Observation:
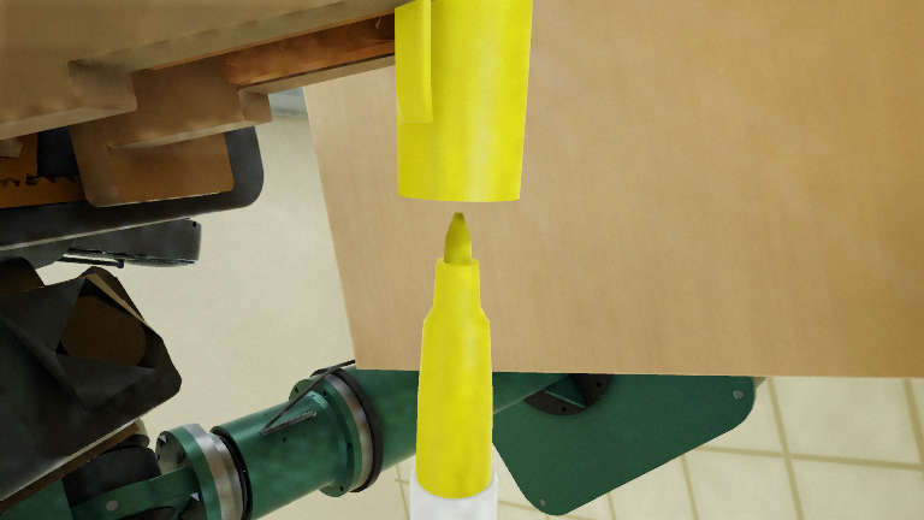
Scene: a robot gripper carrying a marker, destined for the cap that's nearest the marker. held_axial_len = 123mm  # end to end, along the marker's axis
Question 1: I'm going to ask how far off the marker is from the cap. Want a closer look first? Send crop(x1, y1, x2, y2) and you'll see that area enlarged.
crop(290, 140, 570, 420)
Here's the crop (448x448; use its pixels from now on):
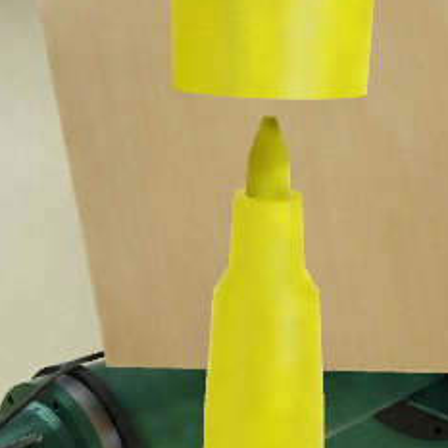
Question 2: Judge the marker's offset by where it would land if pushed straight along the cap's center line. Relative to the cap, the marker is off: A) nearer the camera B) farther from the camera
B
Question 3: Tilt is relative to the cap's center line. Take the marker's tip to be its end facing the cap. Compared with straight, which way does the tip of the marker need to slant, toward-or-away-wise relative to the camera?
Away from the camera
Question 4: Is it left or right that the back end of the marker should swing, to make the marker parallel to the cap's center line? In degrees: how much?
Left, 1 degree
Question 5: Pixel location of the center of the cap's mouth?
[269, 89]
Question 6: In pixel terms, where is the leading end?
[269, 116]
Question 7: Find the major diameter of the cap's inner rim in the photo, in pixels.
170 px
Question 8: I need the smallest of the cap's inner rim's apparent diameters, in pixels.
14 px
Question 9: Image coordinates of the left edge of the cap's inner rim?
[183, 86]
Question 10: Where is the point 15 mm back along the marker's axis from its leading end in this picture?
[266, 303]
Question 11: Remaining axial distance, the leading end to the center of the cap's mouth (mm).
2.5 mm
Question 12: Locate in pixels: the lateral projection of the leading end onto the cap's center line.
[268, 126]
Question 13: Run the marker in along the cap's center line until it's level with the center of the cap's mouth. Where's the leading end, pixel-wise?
[270, 82]
